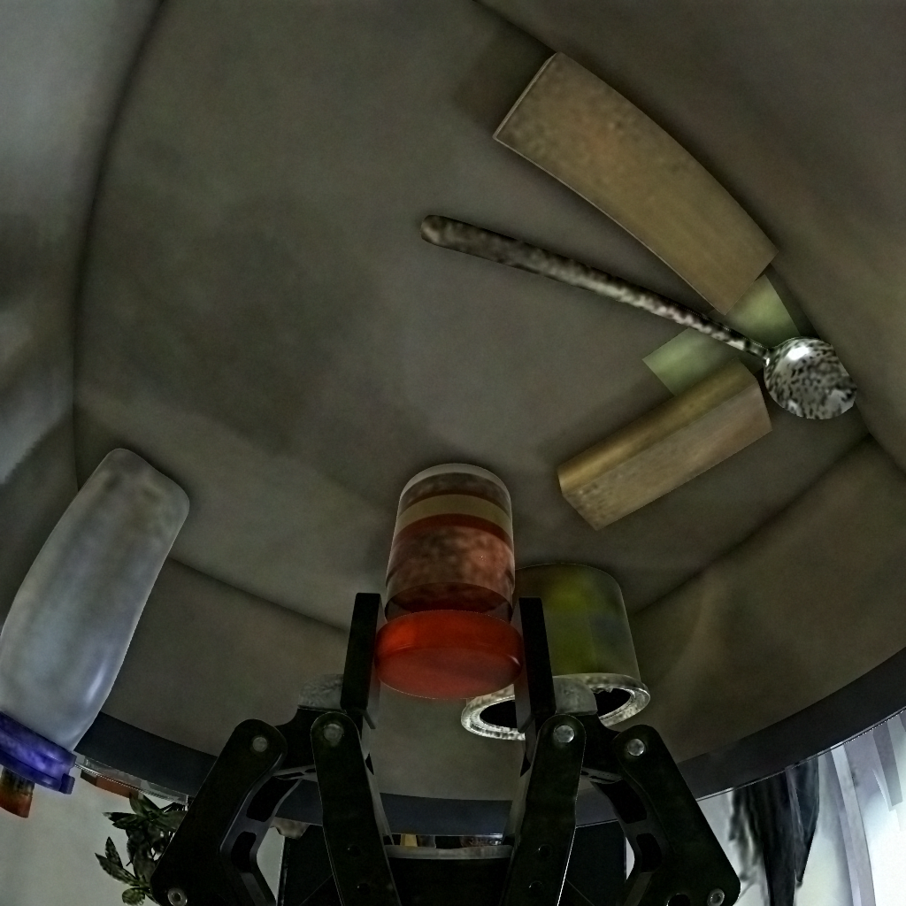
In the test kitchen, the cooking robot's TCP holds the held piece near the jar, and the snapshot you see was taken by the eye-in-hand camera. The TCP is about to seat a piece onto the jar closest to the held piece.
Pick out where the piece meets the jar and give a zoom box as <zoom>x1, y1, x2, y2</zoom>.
<zoom>330, 490, 580, 740</zoom>
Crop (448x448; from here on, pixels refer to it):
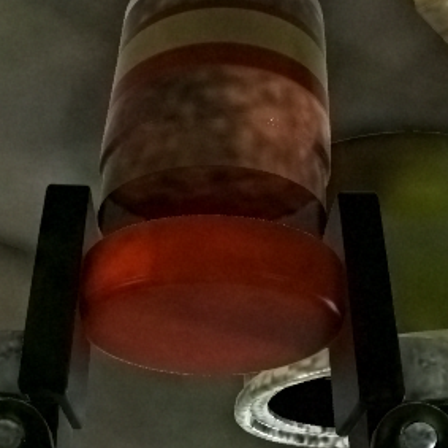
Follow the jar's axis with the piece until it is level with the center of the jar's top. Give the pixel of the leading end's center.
(212,225)
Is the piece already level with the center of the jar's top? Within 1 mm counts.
No
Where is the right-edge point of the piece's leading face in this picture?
(343,278)
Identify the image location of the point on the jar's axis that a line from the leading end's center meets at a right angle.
(210,279)
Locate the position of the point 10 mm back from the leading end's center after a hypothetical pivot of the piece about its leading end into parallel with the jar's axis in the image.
(210,333)
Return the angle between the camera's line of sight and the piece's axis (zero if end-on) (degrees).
64
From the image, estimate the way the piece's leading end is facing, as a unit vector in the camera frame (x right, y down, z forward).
[0.01, -0.63, 0.77]
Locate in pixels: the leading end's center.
(211,278)
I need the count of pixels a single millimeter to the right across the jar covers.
5.8
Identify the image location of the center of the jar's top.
(211,227)
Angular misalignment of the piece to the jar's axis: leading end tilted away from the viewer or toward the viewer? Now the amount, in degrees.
1° away
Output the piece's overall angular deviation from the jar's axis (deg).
1
